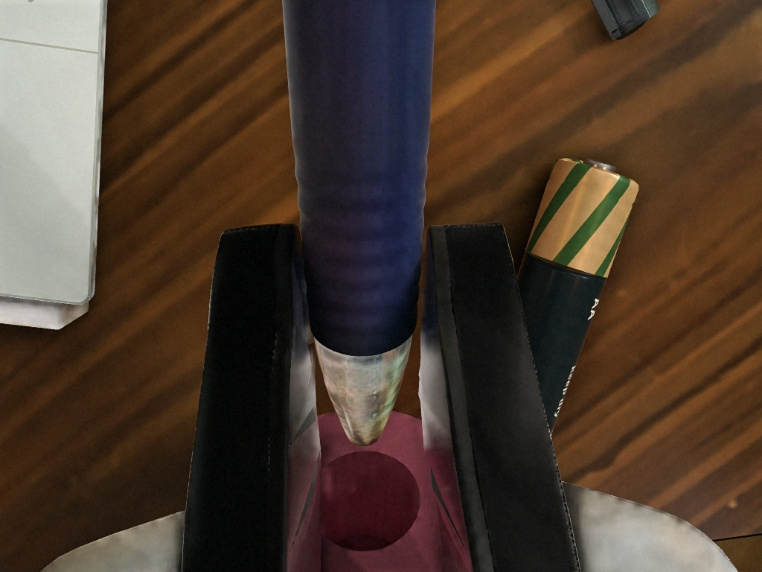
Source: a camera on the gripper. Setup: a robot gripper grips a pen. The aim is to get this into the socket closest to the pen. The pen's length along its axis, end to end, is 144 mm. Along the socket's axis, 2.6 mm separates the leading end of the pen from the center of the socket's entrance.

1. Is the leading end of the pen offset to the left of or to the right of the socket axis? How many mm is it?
0 mm
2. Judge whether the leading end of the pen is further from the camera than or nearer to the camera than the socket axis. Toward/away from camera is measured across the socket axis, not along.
Further
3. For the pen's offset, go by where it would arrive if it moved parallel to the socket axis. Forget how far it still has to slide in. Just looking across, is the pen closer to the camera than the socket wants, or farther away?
farther away
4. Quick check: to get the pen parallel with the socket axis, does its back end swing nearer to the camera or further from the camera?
Further
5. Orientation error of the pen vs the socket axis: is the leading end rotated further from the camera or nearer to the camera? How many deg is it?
4.1° further
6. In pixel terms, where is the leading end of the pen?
[364, 434]
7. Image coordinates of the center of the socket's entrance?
[365, 497]
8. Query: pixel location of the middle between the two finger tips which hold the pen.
[363, 291]
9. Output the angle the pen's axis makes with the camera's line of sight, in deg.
37.0
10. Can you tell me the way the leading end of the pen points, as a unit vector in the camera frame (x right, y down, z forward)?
[-0.01, 0.75, 0.66]
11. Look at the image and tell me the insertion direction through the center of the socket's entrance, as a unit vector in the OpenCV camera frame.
[-0.03, 0.80, 0.60]
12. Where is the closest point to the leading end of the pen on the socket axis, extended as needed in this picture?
[365, 483]
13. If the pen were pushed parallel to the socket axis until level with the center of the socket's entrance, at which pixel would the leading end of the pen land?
[364, 448]
